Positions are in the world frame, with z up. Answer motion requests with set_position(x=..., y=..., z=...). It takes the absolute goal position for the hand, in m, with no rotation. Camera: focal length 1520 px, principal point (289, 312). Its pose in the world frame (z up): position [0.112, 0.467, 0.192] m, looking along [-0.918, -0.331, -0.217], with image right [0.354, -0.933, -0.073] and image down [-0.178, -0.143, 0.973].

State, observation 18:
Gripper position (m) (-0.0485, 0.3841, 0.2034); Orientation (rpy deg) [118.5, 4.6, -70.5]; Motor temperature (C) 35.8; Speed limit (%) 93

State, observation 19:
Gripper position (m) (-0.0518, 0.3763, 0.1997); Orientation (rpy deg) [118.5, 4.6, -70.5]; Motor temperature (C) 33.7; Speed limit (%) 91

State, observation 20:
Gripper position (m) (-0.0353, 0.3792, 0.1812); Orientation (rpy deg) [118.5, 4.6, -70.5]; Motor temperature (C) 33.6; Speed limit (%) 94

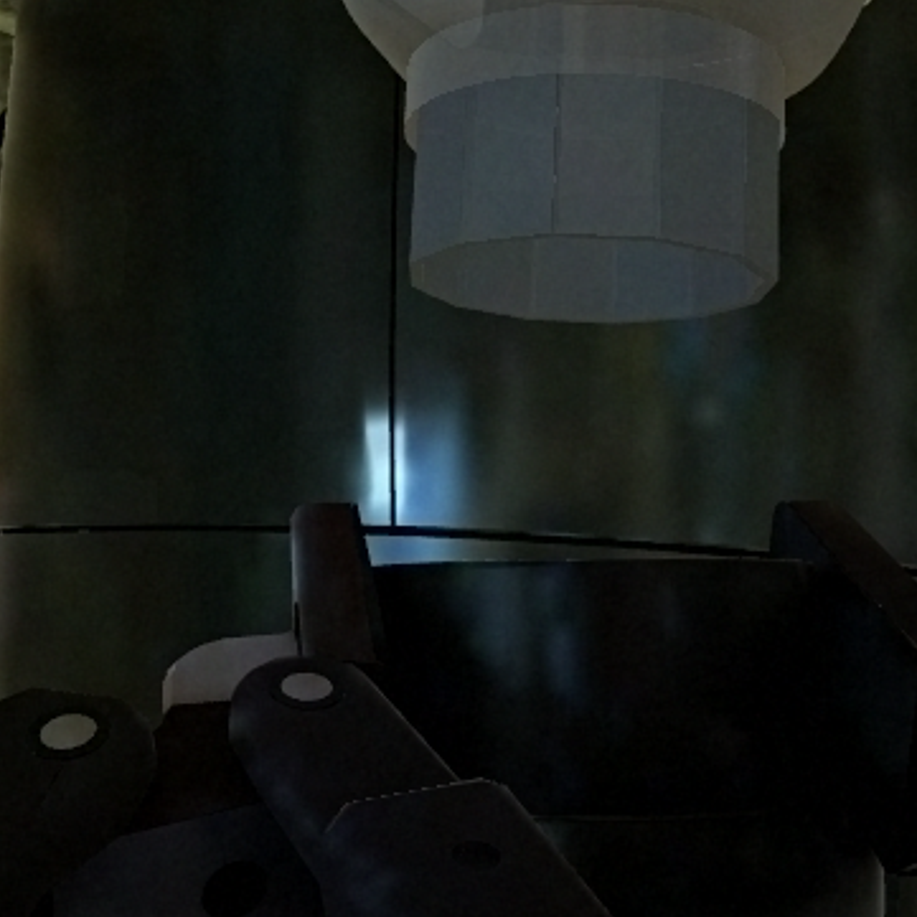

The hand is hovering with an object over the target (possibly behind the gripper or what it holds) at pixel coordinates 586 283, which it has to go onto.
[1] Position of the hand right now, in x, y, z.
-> (-0.0353, 0.3792, 0.1812)

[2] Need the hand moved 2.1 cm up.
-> set_position(x=-0.0353, y=0.3792, z=0.2022)

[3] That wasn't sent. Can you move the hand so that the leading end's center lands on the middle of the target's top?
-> set_position(x=-0.0421, y=0.3752, z=0.1492)
